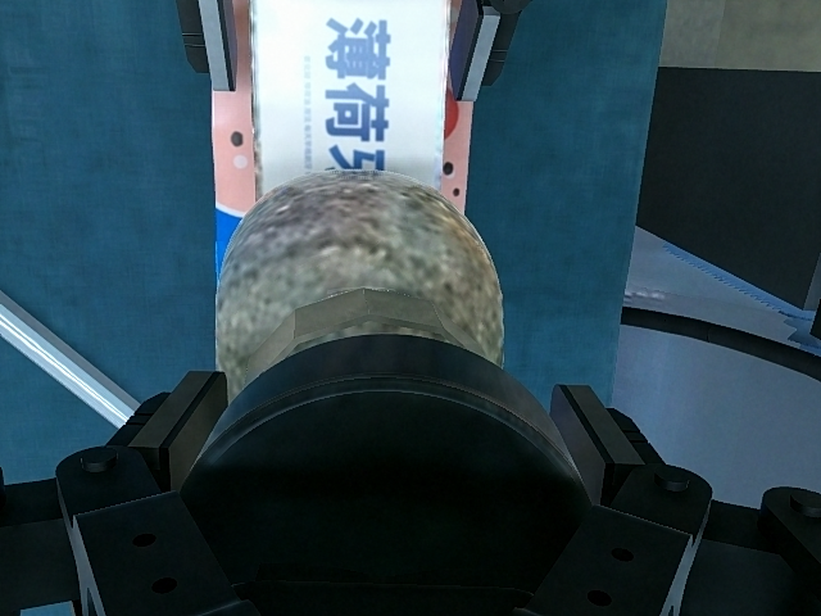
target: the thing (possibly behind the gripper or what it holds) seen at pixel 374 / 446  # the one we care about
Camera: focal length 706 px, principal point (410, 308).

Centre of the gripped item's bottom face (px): (386, 508)
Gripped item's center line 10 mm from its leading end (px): (385, 542)
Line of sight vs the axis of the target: 31 deg
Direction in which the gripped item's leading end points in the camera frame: [-0.02, -0.29, 0.96]
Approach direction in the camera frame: [-0.15, -0.33, 0.93]
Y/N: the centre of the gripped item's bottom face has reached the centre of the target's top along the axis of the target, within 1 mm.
No
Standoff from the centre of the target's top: 25.3 mm
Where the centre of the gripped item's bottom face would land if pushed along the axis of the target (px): (372, 435)
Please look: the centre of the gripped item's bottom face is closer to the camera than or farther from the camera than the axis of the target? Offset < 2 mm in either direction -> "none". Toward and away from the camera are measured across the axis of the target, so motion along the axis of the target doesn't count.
Closer
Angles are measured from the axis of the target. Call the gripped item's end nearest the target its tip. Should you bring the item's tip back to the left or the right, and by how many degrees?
The left, 7°
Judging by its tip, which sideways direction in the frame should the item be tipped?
Left
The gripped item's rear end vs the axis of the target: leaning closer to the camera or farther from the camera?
Closer
